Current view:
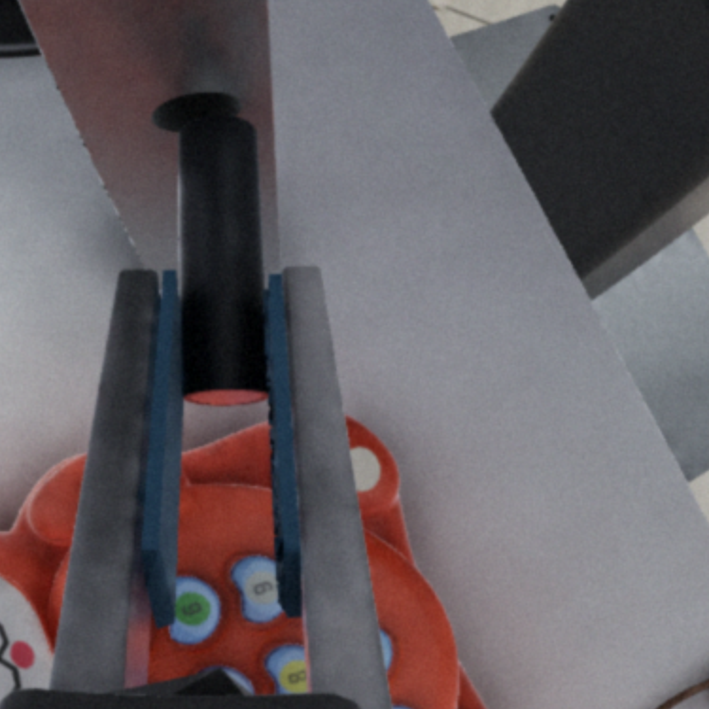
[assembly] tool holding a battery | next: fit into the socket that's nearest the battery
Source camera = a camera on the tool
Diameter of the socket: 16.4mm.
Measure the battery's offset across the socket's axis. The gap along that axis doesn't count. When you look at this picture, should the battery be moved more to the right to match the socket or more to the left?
left

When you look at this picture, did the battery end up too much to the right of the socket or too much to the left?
right

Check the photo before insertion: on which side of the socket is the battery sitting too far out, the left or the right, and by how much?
The right, 3.3 mm

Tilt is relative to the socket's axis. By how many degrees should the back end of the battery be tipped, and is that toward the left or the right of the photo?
8°, toward the right.

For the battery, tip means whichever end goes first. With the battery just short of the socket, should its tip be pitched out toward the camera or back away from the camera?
Out toward the camera
